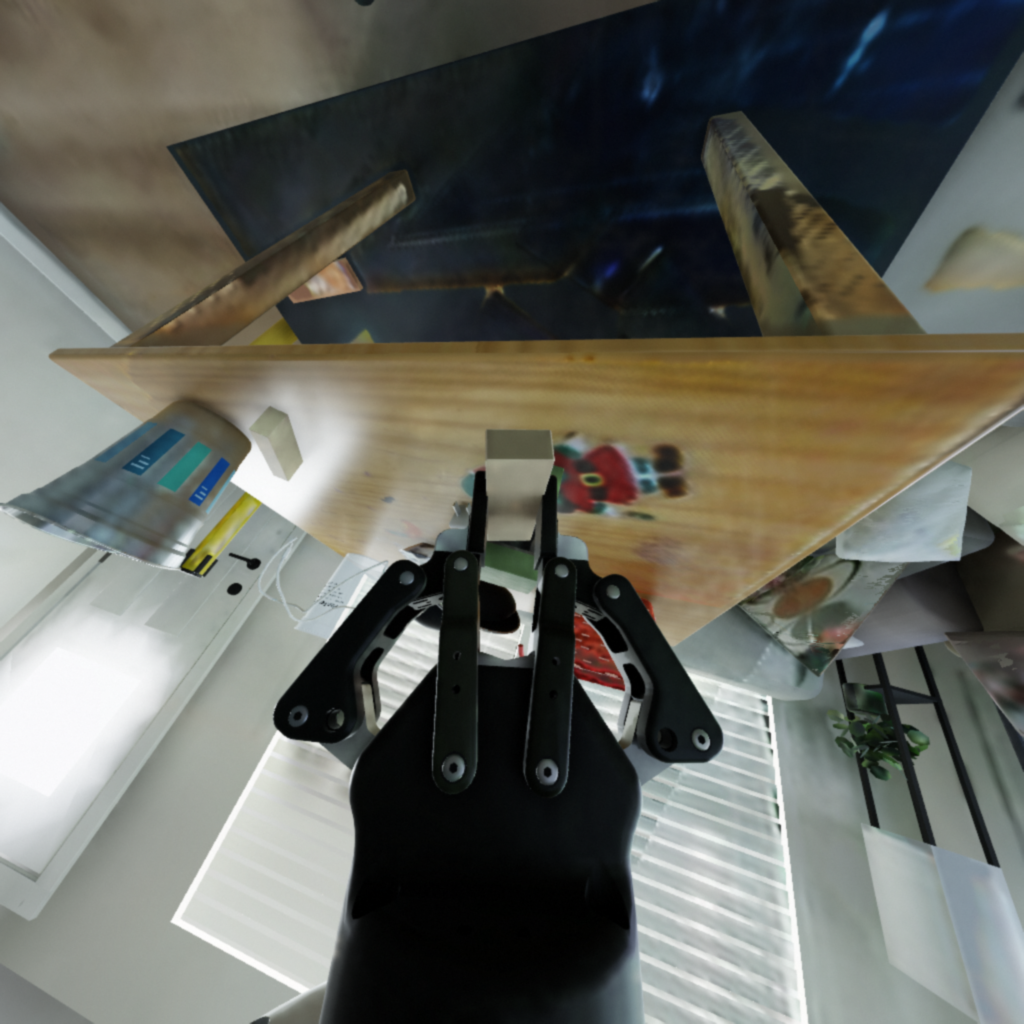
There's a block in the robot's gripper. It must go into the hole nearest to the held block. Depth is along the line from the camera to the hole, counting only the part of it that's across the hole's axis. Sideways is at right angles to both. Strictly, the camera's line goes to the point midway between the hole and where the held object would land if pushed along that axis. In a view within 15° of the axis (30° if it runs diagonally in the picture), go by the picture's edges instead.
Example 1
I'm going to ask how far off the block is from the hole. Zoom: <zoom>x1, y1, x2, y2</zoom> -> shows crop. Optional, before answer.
<zoom>400, 420, 600, 620</zoom>
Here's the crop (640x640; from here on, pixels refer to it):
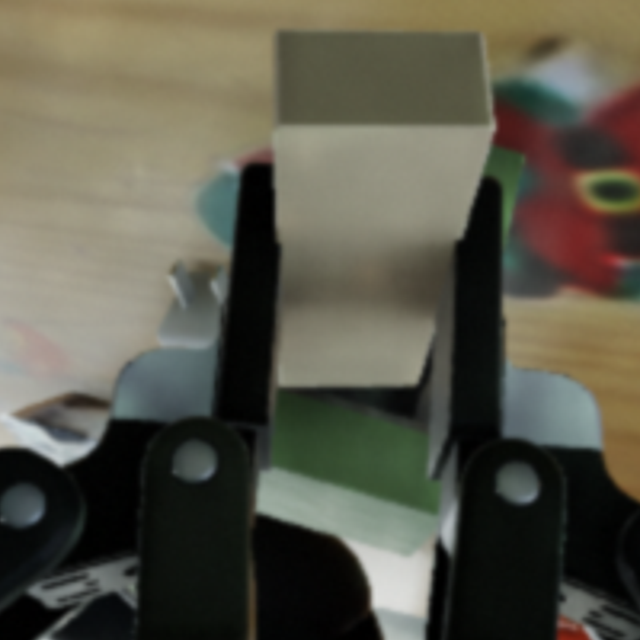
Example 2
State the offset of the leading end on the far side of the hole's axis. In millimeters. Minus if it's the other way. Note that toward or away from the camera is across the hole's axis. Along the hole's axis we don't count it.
-3.5
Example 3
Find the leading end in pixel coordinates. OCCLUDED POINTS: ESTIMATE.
(347, 350)
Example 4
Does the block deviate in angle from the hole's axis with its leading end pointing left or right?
right
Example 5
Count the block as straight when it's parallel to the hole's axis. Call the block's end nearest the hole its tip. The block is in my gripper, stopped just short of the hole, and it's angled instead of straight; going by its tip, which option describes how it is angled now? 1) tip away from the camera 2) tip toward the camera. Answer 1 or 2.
1
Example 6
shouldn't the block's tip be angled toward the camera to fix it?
yes
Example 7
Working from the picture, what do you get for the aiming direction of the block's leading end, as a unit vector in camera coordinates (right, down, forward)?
[-0.06, 0.45, 0.89]
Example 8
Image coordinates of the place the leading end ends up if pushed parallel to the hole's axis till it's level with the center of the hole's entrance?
(339, 370)
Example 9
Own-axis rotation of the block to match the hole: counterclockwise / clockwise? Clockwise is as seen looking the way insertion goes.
clockwise
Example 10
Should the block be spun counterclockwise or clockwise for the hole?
Clockwise
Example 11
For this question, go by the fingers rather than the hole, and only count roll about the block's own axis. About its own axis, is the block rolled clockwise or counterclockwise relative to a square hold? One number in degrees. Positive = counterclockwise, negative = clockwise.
5
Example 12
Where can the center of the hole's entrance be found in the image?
(372, 366)
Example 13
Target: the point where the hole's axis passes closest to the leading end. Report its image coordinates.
(382, 345)
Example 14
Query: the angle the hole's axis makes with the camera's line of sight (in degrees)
25
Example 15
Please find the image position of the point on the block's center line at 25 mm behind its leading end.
(355, 284)
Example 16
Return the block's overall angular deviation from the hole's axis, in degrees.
6
